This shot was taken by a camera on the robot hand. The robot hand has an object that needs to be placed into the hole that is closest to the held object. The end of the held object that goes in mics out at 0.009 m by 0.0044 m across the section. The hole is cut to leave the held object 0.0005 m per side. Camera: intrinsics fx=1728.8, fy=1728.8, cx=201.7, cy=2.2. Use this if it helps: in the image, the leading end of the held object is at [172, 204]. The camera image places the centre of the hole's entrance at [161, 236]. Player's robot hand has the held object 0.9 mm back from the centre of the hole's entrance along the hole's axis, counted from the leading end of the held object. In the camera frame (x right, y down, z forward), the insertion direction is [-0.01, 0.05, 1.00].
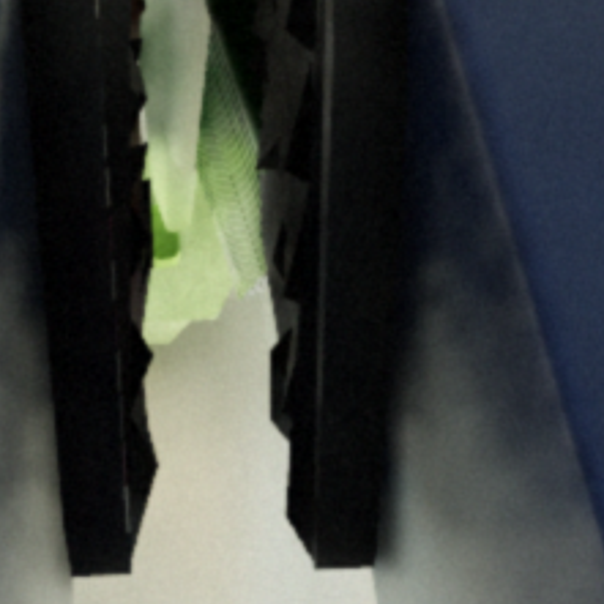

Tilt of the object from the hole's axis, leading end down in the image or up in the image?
down

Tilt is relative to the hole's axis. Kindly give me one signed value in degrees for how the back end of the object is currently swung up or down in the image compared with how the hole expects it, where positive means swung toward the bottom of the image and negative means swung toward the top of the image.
-9°

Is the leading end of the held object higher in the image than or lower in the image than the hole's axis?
higher

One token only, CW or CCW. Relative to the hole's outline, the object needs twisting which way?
CW

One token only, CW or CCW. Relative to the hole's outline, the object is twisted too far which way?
CCW
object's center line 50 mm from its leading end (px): [172, 167]
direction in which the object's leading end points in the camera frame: [-0.02, 0.21, 0.98]
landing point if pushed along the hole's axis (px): [172, 204]
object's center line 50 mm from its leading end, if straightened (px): [168, 230]
